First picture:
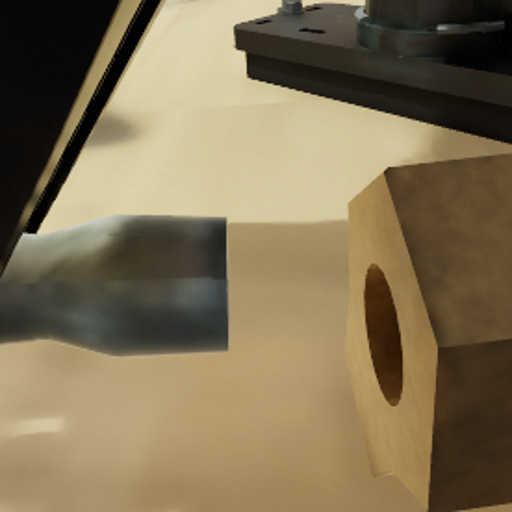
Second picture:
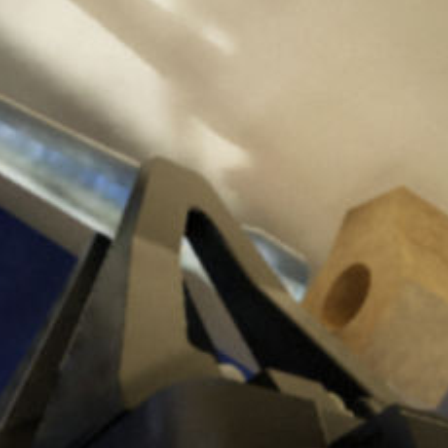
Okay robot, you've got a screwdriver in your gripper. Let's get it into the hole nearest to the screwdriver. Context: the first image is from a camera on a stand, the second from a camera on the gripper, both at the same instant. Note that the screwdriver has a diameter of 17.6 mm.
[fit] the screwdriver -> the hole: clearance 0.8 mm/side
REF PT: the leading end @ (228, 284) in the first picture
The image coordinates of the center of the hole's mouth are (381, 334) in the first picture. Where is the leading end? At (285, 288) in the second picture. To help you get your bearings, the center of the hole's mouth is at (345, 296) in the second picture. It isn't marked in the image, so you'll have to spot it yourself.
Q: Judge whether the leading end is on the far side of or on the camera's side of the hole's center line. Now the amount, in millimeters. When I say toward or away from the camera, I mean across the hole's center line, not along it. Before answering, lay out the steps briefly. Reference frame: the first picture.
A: The first picture: leading end at (228, 284), hole at (381, 334)
The second picture: leading end at (285, 288), hole at (345, 296)
Let g be the gap along the axis, d the offset away from the first picture's camera, and s the offset downward in the first picture
s ≈ -8.9 mm
In the first picture it looks 17.8 mm out along the axis: 0.97 g + 0.22 d + 0.01 s = 17.8
In the second picture it looks 5.4 mm across the axis (down is positive): -1.0 d - 0.01 s = 5.4
Solving: g = 19.6 mm, d = -5.3 mm
Answer: 5.3 mm to the camera's side
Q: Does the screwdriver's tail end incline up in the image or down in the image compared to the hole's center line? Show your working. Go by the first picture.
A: Leading end at (228, 284)
20 mm back along its center line: (66, 287)
If it were straight, that would be at (67, 303)
The difference has a component of 16.9 px up in the image
At about 8.07 px/mm, that's 16.9 / 8.07 = 2.1 mm
Its tail end leans asin(2.1 / 20) = 6° that way, so its leading end points down in the image
Answer: Up
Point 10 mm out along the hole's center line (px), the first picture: (308, 343)
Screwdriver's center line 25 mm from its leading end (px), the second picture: (199, 241)
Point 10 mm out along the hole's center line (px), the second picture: (314, 278)
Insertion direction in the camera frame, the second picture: [0.82, 0.48, 0.31]
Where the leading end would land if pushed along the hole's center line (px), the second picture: (349, 324)
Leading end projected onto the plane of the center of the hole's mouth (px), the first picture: (382, 265)
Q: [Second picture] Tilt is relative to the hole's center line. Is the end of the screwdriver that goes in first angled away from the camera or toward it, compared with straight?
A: away
